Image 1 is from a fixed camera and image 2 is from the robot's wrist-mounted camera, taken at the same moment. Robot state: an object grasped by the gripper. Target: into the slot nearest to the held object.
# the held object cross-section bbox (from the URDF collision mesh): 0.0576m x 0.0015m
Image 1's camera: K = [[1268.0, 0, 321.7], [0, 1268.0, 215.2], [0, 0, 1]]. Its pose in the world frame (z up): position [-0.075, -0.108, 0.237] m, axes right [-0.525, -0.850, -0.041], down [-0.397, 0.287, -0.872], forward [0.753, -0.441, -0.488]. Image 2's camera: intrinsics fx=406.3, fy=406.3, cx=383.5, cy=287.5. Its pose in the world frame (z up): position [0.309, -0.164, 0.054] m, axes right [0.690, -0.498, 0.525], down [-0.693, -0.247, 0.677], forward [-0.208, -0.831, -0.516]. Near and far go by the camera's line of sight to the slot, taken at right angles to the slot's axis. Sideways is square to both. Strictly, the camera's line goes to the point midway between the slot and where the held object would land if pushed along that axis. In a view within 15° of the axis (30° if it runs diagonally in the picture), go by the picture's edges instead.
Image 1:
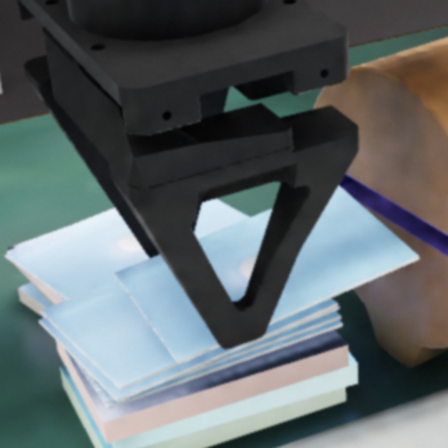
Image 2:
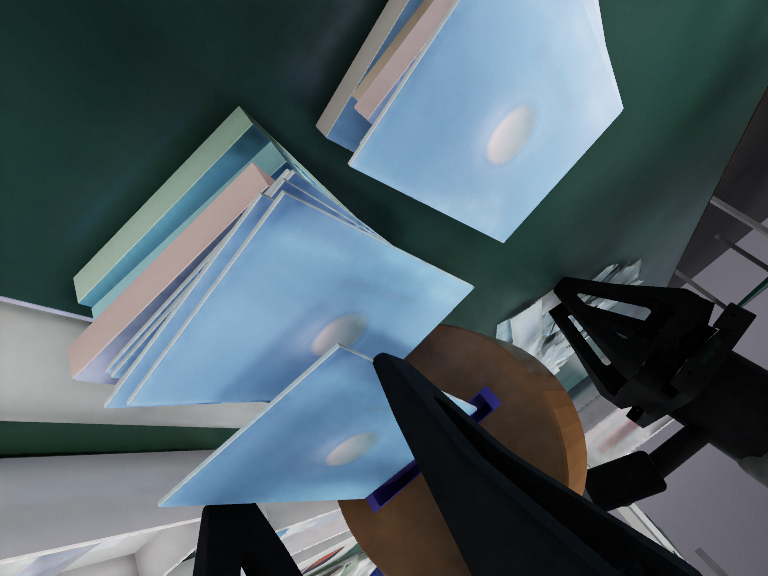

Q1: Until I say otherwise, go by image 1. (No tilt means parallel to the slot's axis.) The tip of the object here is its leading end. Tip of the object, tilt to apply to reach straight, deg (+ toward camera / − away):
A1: -11°
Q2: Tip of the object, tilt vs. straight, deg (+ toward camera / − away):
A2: 11°
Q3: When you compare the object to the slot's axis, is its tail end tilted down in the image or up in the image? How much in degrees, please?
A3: down, 1°
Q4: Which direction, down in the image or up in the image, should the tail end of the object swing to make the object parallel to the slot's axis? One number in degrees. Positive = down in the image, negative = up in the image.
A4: -1
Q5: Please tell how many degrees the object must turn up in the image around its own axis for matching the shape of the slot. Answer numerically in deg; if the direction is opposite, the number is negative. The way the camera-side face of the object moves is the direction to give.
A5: 1
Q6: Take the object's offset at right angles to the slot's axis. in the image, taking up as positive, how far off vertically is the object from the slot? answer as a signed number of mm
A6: -0.7 mm
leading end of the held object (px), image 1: [376, 218]
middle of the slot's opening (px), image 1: [390, 210]
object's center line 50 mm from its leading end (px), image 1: [245, 273]
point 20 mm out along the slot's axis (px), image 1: [343, 229]
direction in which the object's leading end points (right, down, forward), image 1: [0.88, -0.36, 0.32]
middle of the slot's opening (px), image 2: [427, 452]
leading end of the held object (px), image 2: [418, 453]
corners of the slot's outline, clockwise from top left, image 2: [370, 490], [479, 393], [493, 409], [379, 507]
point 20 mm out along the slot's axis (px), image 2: [402, 459]
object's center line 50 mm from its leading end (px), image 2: [341, 442]
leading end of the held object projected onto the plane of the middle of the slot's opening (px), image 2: [426, 451]
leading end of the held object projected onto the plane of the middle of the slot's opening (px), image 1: [391, 212]
